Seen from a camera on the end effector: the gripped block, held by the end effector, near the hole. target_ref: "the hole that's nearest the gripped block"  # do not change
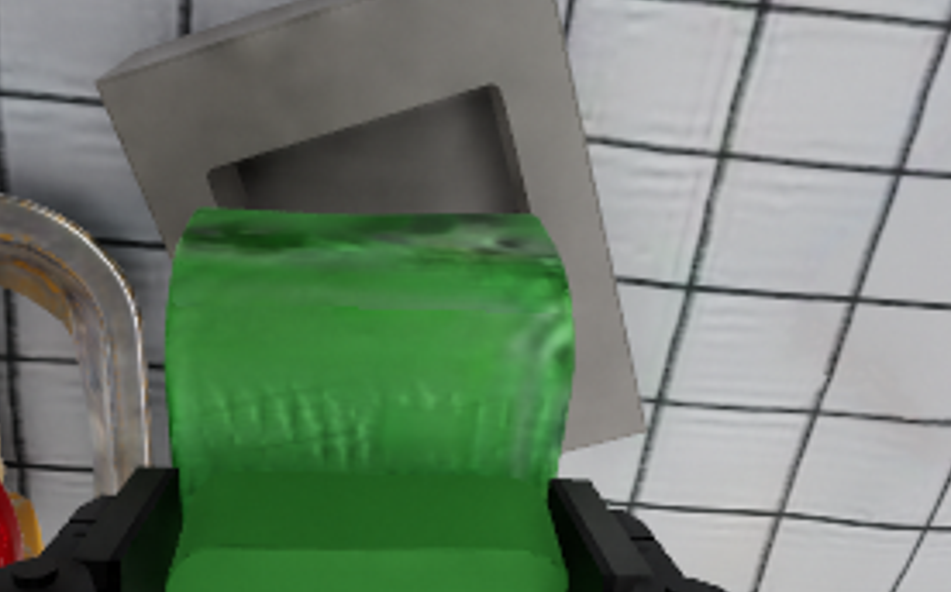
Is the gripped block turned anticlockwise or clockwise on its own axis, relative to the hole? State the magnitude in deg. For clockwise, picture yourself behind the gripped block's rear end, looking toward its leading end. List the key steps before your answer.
Across its leading end, its midline runs from [201, 357] to [524, 364]
Matched to the hole, that would run from [211, 401] to [520, 318]
So it's rolled about 18° clockwise
=> 18° clockwise
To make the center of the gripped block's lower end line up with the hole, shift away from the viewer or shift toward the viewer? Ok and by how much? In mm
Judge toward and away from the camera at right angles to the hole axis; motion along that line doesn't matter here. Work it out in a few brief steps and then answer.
Leading end at [363, 361], hole at [391, 262]
Gap along the axis ≈ 34.9 mm
Pushed straight in, it lands at [362, 289]
Its miss has a component of 25.1 px away from the viewer
Scale that way ≈ 3.94 px/mm
Offset = 25.1 / 3.94 = 6.4 mm
=> 6.4 mm toward
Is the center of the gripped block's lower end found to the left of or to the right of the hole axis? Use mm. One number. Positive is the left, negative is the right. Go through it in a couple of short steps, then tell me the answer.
Leading end at [363, 361], hole at [391, 262]
Gap along the axis ≈ 34.9 mm
Pushed straight in, it lands at [362, 289]
Its miss has a component of 29.7 px to the left
Scale that way ≈ 4.3 px/mm
Offset = 29.7 / 4.3 = 6.9 mm
=> 6.9
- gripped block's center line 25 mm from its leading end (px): [361, 428]
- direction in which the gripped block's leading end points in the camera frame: [0.00, -0.40, 0.92]
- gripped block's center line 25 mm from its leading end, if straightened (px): [363, 430]
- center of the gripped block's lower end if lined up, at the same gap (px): [396, 331]
